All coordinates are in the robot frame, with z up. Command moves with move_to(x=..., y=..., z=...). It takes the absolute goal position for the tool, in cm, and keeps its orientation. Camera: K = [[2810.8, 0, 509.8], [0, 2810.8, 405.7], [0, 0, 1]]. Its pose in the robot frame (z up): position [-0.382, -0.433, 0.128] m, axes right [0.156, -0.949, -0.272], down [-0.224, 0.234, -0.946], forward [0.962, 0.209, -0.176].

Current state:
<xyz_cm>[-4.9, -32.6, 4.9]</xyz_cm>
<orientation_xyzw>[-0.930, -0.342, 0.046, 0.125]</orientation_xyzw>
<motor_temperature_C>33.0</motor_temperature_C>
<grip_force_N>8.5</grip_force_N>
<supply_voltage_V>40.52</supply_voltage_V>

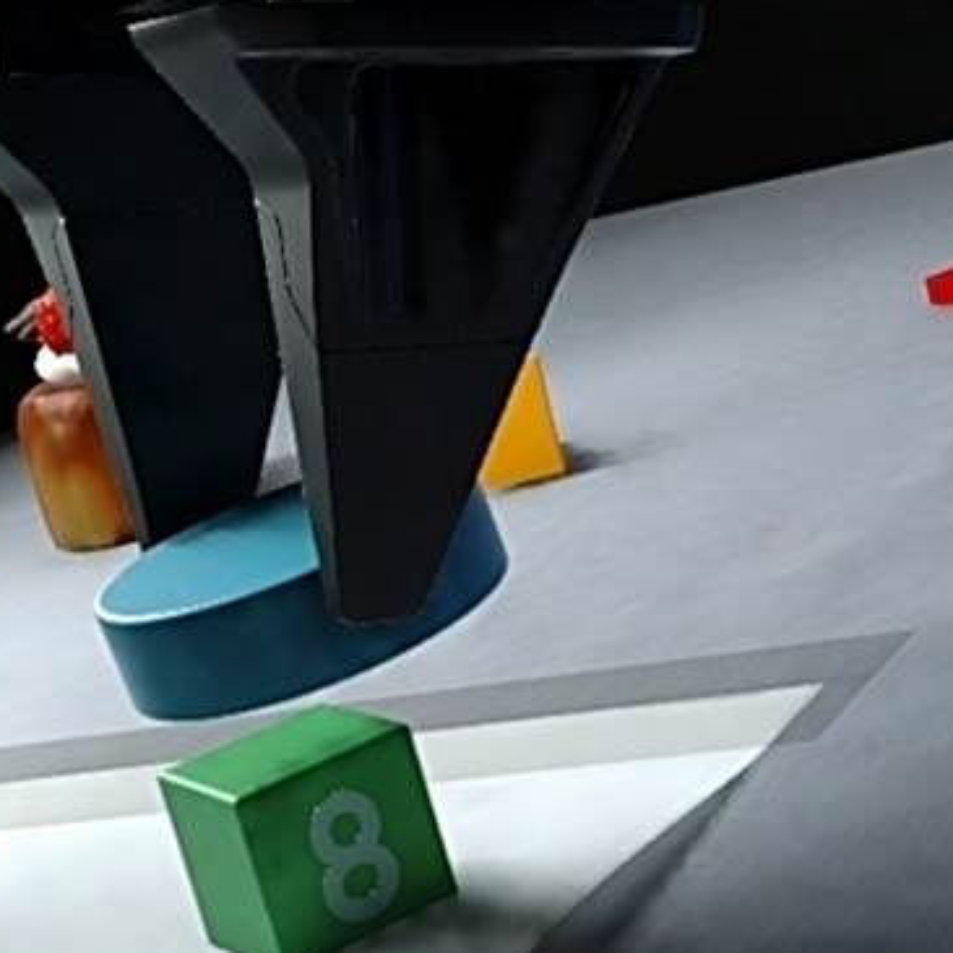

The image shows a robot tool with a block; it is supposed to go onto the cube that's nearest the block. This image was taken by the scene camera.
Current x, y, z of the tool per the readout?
[-4.9, -32.6, 4.9]
